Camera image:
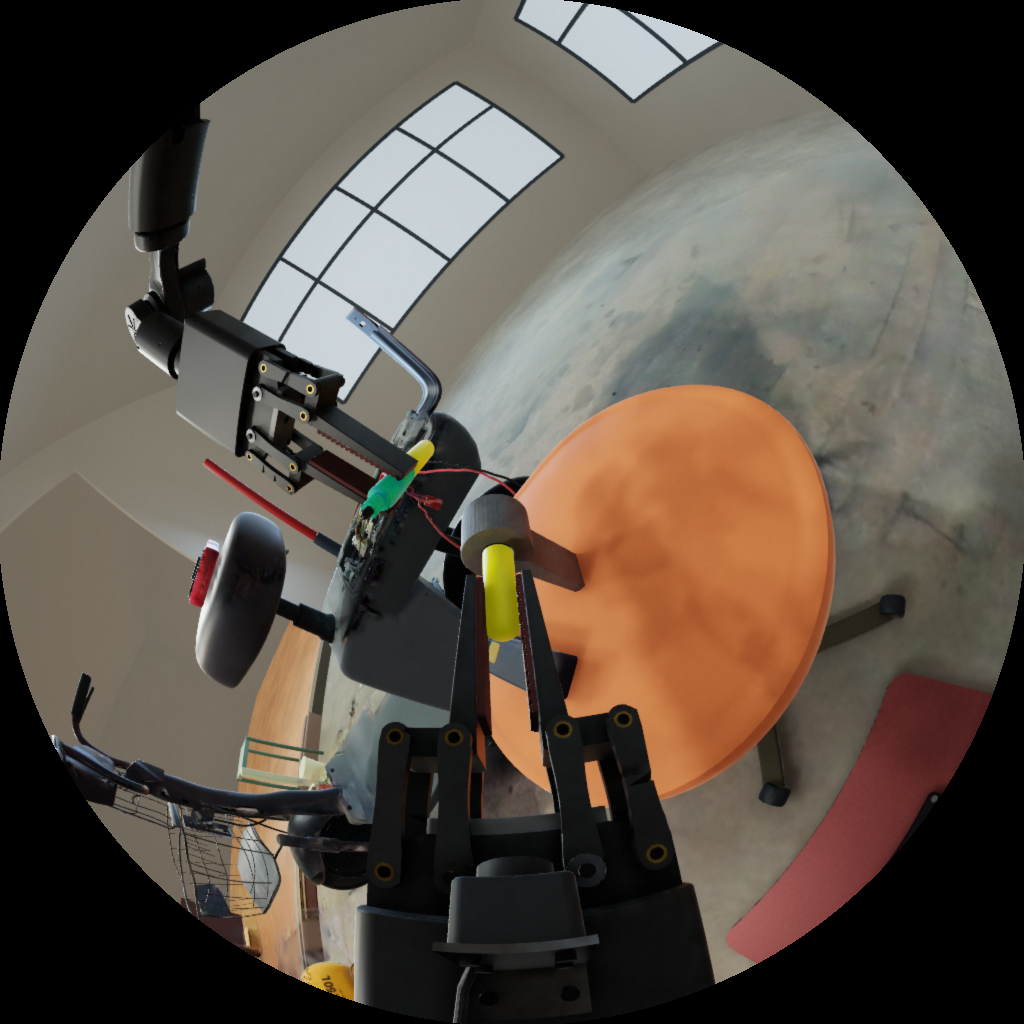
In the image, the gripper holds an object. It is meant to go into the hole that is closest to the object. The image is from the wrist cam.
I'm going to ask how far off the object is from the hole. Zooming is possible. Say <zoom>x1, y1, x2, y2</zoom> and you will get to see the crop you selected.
<zoom>370, 500, 540, 670</zoom>
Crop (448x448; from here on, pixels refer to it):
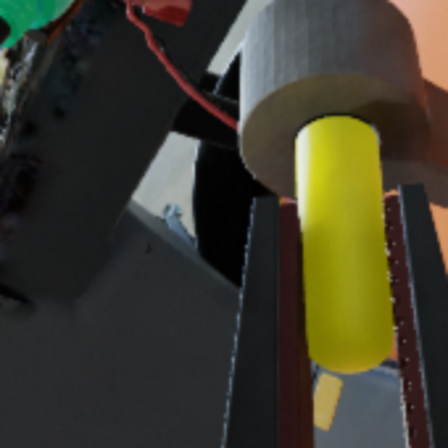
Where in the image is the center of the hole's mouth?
(336, 144)
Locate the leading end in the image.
(336, 141)
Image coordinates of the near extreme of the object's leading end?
(334, 114)
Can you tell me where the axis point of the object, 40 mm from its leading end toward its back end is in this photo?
(348, 316)
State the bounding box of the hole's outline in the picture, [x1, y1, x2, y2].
[292, 112, 380, 173]
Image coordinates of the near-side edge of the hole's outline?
(333, 112)
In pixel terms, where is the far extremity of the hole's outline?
(338, 173)
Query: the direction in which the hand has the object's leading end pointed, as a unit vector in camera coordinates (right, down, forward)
[-0.08, -0.70, 0.71]
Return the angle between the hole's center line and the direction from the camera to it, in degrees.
46°
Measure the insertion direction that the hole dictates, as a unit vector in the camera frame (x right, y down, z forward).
[-0.08, -0.63, 0.77]
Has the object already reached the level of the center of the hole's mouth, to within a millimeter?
no
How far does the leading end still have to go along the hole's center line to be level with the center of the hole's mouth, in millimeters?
4.0 mm
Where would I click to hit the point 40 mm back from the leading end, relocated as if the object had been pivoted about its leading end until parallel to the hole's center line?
(349, 306)
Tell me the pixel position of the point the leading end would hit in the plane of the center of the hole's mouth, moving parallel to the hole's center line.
(335, 127)
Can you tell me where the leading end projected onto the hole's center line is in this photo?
(337, 158)
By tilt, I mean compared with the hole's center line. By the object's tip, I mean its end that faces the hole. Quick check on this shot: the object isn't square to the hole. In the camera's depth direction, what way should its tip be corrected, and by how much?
Away from the camera, 5°
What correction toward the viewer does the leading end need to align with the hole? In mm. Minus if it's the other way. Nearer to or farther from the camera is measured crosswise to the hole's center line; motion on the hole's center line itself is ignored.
-4.9
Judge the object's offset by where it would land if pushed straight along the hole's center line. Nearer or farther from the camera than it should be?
nearer
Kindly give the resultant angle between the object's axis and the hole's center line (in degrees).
5°
